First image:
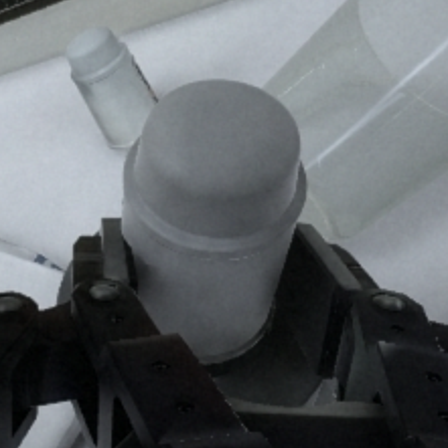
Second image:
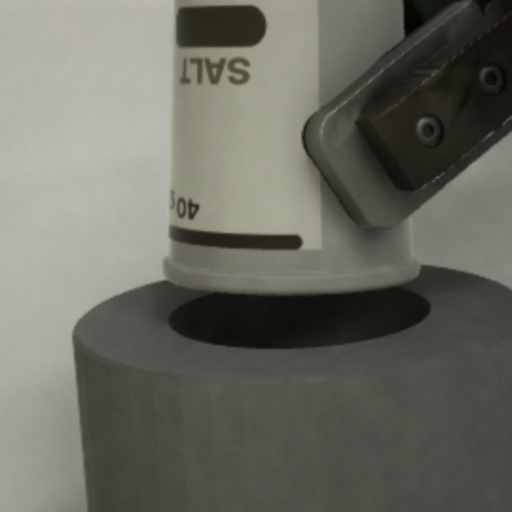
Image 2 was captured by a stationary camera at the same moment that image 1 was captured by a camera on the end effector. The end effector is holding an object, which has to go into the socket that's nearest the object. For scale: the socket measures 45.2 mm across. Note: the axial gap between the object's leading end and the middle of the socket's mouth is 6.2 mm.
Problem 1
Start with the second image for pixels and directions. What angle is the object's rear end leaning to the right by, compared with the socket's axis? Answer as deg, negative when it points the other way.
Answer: 3
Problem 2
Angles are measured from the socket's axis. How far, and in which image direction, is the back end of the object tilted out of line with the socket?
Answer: 3° to the right
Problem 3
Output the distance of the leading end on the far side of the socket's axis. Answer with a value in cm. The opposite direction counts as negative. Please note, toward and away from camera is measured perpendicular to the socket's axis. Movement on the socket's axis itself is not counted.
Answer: 0.01
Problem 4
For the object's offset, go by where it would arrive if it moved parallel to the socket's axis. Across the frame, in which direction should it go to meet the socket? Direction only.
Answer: right
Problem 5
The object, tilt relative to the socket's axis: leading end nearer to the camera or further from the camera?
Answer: Nearer
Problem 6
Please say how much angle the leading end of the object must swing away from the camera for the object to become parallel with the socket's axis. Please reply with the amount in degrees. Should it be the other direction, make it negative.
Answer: 6
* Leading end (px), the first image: (191, 290)
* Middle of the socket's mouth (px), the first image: (189, 304)
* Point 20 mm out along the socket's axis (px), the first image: (191, 265)
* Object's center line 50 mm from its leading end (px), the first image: (213, 186)
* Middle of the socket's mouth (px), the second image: (298, 311)
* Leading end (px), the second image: (290, 277)
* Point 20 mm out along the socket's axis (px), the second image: (292, 197)
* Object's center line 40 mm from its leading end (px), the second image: (291, 41)
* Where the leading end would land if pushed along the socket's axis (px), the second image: (292, 311)
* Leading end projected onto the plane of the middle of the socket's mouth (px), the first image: (191, 301)
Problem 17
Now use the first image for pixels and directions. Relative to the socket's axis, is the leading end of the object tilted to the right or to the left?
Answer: Left
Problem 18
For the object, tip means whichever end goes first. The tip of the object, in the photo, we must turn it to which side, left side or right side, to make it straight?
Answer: right
